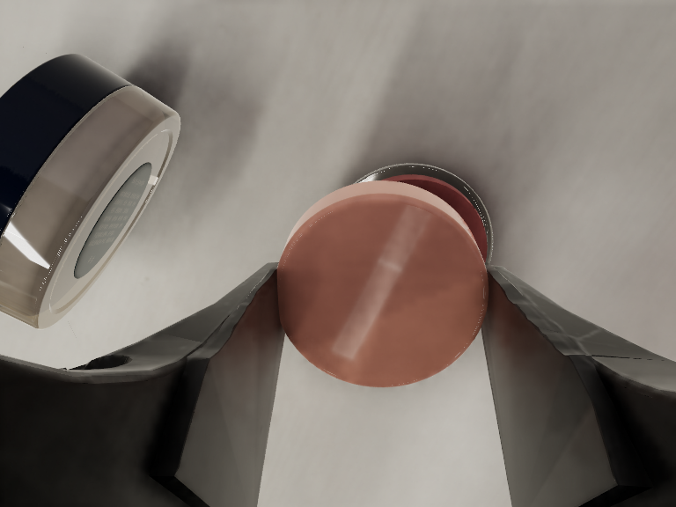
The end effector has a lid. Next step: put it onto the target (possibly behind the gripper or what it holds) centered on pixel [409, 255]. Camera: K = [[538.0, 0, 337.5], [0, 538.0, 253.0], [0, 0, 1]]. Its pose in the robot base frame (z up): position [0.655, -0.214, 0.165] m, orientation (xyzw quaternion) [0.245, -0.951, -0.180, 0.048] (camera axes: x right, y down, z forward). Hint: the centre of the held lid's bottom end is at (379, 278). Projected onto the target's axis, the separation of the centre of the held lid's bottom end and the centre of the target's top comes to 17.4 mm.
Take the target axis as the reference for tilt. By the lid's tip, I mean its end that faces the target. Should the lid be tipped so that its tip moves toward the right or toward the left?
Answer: Its tip should move toward the left.
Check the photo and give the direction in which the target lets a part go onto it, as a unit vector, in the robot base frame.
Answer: [0.00, 0.00, -1.00]
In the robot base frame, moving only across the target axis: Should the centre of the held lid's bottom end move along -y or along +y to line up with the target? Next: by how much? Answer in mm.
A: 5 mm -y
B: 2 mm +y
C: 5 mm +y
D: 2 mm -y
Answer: A
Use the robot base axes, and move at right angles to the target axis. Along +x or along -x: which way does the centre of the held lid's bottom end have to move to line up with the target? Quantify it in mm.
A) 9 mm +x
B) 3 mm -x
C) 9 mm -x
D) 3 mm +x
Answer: C
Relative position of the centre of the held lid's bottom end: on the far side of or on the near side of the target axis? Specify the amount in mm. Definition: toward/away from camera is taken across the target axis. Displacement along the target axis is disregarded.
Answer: near side, 3 mm
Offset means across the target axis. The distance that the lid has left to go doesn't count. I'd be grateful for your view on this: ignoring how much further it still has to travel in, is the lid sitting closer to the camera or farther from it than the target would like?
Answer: closer
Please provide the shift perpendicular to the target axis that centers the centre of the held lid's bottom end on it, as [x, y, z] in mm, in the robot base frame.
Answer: [-9.3, -5.0, 0.0]
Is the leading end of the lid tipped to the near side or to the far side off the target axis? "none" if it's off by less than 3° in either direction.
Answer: none
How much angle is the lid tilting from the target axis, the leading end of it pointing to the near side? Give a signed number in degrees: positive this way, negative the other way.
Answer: -1
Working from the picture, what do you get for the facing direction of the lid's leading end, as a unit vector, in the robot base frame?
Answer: [-0.07, -0.03, -1.00]
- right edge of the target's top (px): (487, 235)
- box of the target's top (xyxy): [331, 178, 487, 324]
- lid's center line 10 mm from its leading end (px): (380, 293)
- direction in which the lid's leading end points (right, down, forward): [0.07, -0.36, 0.93]
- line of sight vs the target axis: 23°
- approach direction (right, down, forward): [0.00, -0.37, 0.93]
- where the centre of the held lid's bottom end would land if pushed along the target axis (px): (375, 255)
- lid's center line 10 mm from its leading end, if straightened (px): (382, 293)
